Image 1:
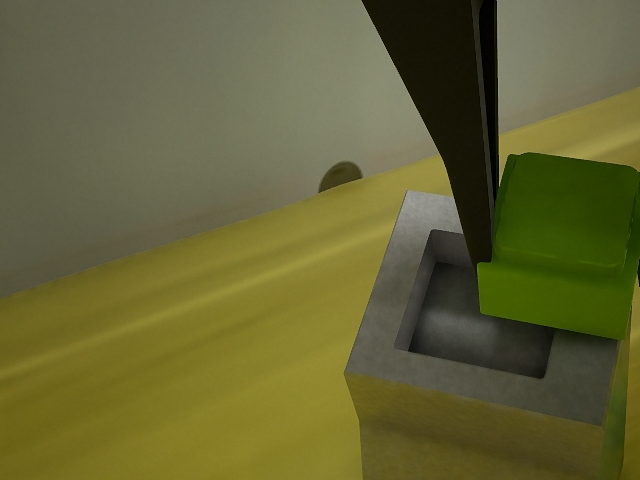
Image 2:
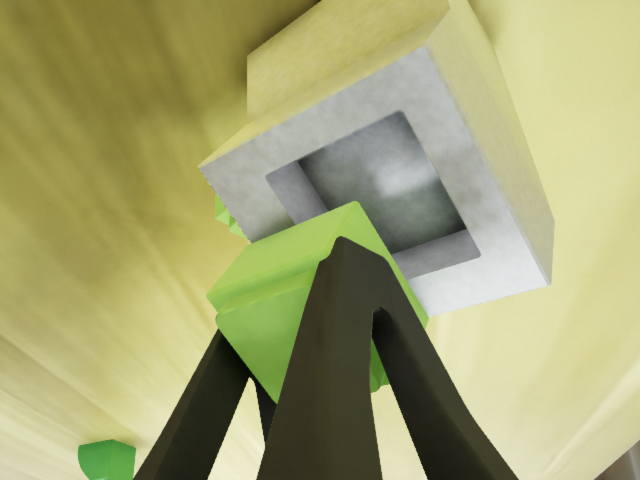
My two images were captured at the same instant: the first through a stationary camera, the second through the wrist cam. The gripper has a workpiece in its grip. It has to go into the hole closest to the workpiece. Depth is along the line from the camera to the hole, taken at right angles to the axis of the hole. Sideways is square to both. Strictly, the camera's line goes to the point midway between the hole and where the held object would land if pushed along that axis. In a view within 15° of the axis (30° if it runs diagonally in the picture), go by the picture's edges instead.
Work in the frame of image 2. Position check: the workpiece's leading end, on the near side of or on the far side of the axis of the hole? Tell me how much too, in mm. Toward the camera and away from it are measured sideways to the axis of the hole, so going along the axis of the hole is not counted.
far side, 19.6 mm

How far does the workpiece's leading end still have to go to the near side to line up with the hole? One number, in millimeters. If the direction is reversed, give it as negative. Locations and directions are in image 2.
19.6
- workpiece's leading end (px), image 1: (563, 268)
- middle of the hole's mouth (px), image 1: (484, 299)
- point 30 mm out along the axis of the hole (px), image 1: (478, 222)
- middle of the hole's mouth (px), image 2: (369, 214)
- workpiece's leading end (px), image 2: (334, 281)
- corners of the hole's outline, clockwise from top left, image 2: (263, 175), (401, 108), (482, 256), (344, 299)
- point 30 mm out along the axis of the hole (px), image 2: (319, 303)
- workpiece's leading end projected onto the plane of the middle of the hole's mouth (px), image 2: (336, 279)
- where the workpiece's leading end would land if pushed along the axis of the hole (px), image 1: (563, 270)
